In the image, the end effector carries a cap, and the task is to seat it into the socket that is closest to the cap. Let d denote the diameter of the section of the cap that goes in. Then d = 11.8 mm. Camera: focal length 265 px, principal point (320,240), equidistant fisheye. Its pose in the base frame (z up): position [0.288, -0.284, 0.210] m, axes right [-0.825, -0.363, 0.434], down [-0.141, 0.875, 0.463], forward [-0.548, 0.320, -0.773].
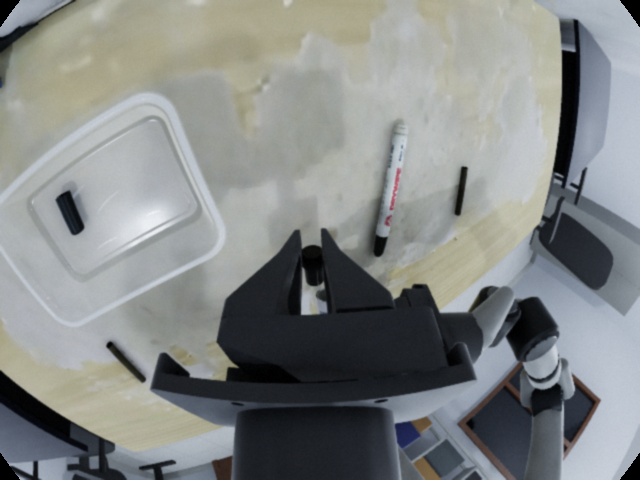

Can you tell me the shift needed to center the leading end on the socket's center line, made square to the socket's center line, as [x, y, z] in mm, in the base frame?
[-7.0, -3.8, -2.7]
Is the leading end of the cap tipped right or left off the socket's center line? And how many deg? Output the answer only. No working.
0°
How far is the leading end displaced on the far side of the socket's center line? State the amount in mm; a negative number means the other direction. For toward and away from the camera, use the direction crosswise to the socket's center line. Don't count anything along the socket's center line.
-5.6
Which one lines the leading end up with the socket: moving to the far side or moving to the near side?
far side
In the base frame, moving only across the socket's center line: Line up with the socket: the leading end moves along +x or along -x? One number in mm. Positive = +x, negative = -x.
-7.0
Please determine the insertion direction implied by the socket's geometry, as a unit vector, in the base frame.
[-0.47, 0.88, 0.00]
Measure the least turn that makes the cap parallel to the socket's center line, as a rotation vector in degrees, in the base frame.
[3, 1, -1]
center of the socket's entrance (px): (325,294)
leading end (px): (314,280)
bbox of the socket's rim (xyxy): [317, 288, 334, 300]
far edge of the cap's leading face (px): (314,273)
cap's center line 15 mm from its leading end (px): (313,262)
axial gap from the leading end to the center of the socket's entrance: 19.5 mm
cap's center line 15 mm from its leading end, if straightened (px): (312,261)
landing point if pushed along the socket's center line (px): (317,301)
